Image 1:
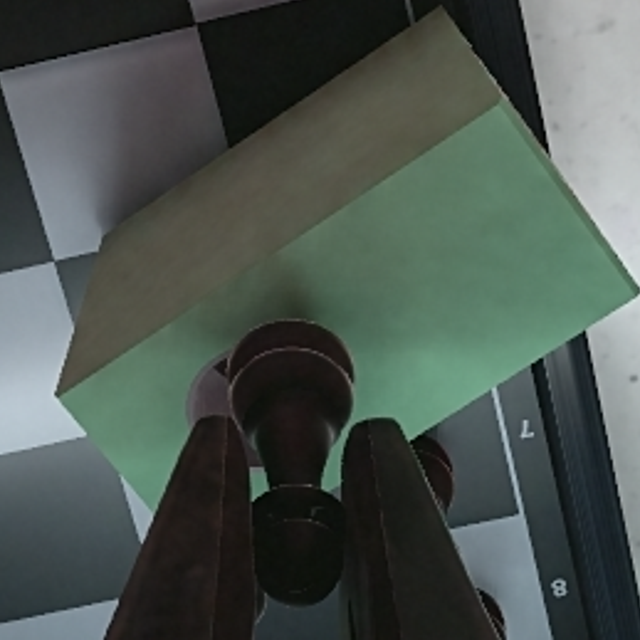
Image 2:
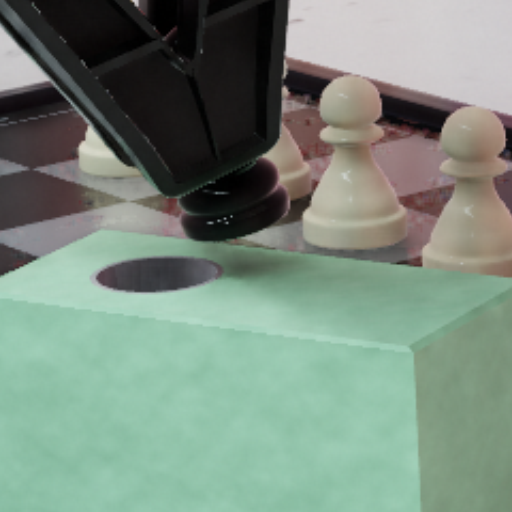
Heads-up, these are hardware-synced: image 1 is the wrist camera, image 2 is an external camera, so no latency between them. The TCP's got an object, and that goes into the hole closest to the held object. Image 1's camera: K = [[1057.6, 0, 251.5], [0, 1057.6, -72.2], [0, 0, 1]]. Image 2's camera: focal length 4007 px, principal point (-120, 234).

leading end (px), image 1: (290, 365)
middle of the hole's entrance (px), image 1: (256, 409)
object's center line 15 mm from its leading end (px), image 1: (295, 504)
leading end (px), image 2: (237, 220)
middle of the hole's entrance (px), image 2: (156, 274)
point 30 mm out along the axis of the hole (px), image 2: (139, 8)
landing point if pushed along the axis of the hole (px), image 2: (240, 269)
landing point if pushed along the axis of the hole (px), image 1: (288, 333)
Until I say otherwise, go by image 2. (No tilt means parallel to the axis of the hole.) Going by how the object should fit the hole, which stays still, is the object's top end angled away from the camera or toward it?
The top end is angled 4.5 degrees toward the camera.
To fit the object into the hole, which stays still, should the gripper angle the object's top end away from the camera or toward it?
Angle the top end 4.5 degrees away from the camera.
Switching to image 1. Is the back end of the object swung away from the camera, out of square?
Yes
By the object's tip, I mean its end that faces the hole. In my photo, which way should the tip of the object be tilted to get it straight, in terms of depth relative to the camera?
Away from the camera
